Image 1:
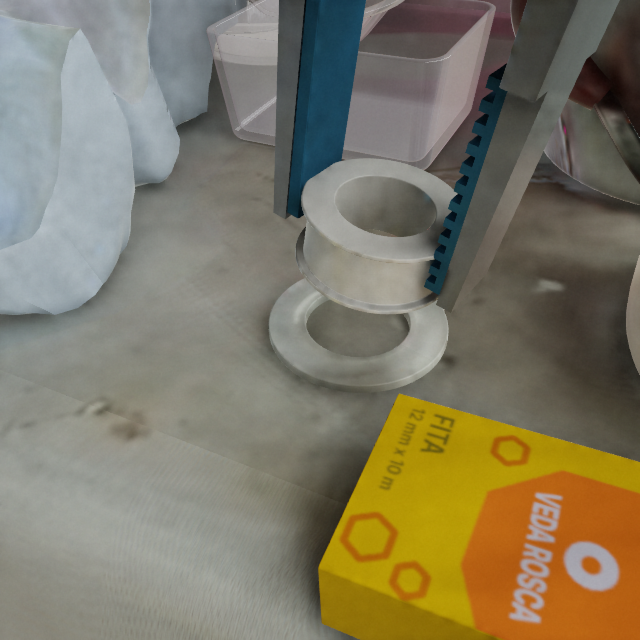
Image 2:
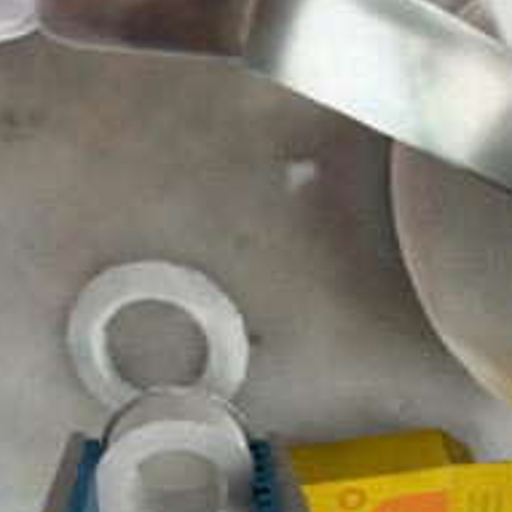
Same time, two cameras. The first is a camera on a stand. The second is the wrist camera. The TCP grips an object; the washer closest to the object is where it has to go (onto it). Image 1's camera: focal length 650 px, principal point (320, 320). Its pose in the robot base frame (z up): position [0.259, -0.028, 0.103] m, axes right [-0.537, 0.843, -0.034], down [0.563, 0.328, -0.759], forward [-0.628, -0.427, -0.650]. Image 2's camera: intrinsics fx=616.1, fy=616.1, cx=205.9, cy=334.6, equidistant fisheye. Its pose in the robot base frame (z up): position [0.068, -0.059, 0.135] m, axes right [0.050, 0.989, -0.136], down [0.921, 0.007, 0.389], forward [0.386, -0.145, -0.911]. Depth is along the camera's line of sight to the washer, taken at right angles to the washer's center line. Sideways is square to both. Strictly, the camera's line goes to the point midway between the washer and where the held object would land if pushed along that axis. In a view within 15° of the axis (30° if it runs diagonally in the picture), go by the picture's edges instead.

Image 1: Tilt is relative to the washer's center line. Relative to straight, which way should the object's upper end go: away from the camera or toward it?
Its upper end should go away from the camera.
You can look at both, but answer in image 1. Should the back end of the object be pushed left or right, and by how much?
Left, 9°
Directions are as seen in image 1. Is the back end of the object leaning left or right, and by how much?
Right, 9°
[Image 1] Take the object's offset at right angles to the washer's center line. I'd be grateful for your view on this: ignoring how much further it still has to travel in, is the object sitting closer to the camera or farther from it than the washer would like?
closer
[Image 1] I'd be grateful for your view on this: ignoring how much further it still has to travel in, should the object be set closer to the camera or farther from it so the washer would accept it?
farther
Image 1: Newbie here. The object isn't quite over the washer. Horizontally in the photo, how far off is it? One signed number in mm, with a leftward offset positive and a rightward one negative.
-3.8 mm
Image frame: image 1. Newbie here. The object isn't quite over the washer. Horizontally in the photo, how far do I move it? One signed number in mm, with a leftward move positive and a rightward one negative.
+3.8 mm
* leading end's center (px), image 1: (373, 259)
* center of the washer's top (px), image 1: (357, 319)
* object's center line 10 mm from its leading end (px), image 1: (381, 224)
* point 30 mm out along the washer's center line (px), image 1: (358, 230)
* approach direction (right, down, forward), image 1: [0.03, 0.76, 0.65]
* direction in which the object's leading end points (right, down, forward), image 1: [-0.11, 0.70, 0.71]
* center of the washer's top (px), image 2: (154, 347)
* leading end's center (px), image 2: (176, 453)
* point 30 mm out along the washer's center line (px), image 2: (127, 398)
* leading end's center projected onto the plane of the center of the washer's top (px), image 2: (197, 389)
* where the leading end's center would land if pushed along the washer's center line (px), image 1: (371, 361)
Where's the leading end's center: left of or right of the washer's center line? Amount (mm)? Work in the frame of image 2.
15.8 mm right
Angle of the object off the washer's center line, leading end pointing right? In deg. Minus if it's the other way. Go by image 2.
-9
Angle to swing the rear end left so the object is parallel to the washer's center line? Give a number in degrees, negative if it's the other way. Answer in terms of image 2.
9
